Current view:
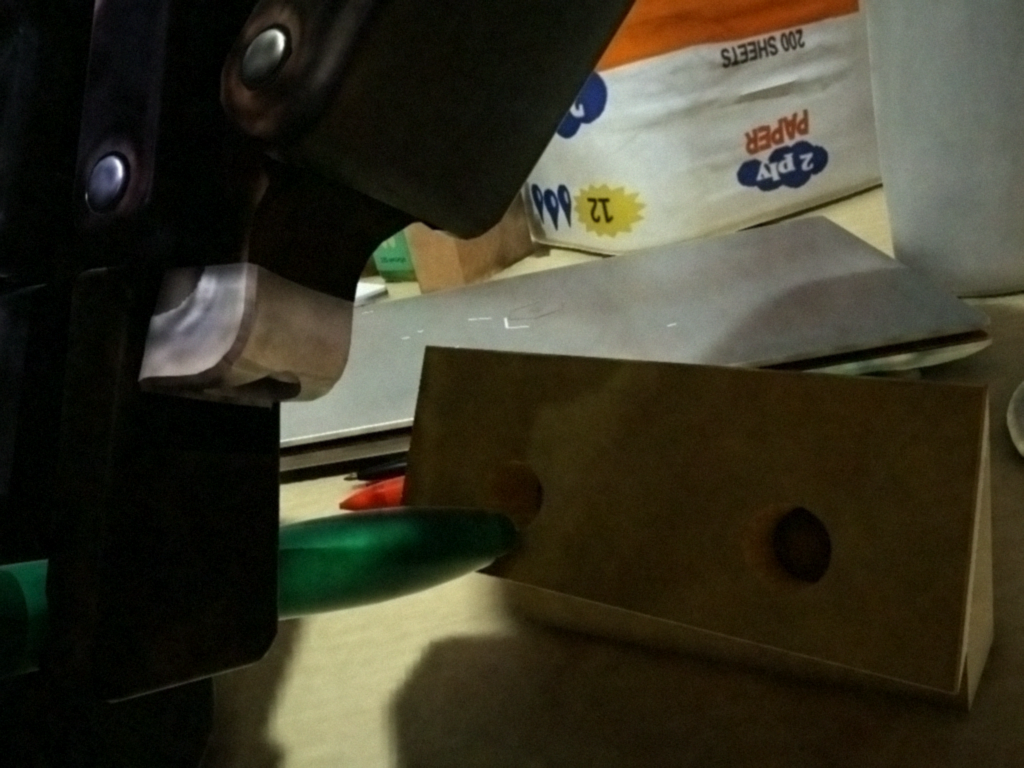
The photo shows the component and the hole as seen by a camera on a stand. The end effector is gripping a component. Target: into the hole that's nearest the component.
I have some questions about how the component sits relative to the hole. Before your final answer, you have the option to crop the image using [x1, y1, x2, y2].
[300, 390, 600, 690]
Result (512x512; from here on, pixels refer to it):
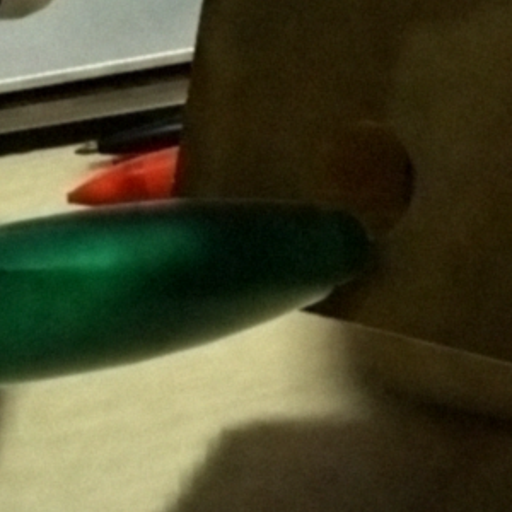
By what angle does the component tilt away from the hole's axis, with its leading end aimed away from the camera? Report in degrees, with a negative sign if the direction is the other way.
1
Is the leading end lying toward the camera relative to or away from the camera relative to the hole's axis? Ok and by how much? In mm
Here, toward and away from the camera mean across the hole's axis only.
toward, 0.2 mm
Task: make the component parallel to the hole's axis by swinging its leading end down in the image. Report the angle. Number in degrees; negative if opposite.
5
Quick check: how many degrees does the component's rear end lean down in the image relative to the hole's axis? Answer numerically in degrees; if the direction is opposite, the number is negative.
5
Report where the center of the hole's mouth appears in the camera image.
[361, 180]
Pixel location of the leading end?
[342, 244]
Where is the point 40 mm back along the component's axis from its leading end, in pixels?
[92, 289]
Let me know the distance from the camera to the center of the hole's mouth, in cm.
15.0 cm
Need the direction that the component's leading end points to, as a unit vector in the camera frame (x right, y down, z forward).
[0.50, 0.07, 0.86]
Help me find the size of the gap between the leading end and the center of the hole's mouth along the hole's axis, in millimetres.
3.9 mm
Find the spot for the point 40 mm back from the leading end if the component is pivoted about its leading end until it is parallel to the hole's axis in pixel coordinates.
[86, 249]
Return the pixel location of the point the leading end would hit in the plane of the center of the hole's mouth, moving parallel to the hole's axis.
[361, 244]
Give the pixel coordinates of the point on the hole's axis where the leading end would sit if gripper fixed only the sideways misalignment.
[342, 179]
